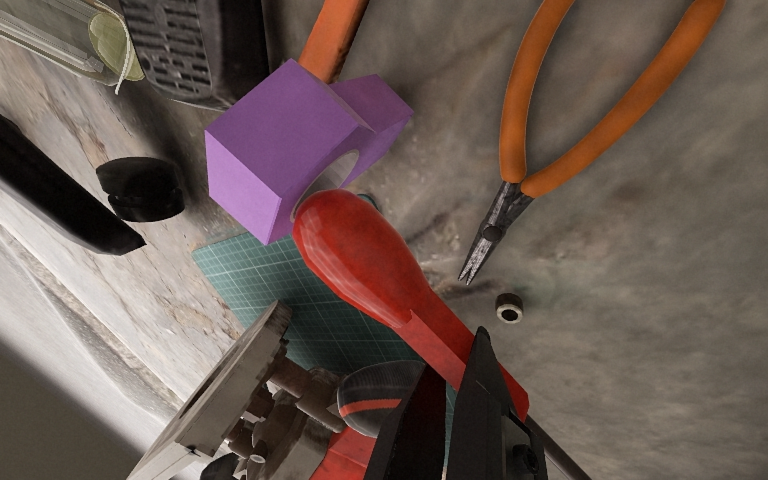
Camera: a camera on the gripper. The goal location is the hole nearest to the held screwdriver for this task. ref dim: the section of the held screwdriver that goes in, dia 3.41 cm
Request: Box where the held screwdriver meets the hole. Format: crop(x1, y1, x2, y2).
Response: crop(190, 90, 580, 480)
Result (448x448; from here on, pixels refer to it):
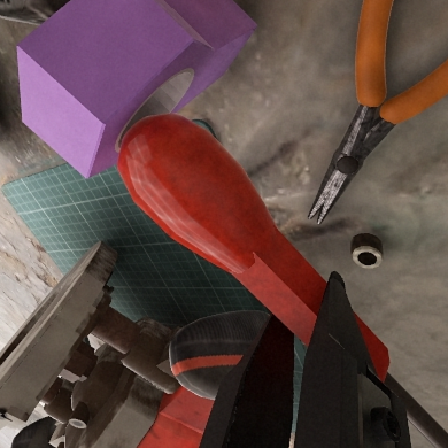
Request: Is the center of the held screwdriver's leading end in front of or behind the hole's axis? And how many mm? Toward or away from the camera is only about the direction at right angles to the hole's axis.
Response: In front, 10.9 mm
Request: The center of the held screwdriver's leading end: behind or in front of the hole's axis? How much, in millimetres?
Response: In front, 10.9 mm
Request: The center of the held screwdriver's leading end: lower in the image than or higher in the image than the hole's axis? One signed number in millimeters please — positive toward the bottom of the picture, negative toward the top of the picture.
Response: 9.6
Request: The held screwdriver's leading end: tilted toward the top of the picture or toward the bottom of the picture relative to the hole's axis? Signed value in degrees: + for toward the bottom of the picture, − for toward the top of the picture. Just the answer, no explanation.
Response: -3
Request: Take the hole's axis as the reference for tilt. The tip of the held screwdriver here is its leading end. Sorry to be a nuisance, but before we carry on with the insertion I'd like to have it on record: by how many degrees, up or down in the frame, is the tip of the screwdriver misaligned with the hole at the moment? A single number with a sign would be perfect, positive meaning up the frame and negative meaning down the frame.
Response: +3°
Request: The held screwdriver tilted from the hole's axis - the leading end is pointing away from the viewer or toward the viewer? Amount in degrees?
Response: Away, 6°
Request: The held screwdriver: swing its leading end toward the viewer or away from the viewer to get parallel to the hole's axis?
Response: Toward
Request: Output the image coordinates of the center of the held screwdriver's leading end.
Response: (137, 130)
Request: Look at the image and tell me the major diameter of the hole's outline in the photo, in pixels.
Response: 103 px
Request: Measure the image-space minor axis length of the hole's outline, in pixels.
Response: 25 px
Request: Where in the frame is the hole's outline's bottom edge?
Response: (120, 148)
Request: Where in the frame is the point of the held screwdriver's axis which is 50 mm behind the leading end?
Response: (238, 233)
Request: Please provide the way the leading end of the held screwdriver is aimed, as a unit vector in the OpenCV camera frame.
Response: [-0.70, -0.71, 0.02]
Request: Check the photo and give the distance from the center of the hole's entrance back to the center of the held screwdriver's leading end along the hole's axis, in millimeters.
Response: 2.3 mm
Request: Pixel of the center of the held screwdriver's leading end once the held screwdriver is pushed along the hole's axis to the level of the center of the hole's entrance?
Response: (132, 125)
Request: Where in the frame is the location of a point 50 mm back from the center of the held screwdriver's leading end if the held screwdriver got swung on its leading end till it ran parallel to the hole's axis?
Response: (241, 226)
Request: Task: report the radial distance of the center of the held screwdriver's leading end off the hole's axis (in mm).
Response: 14.5 mm
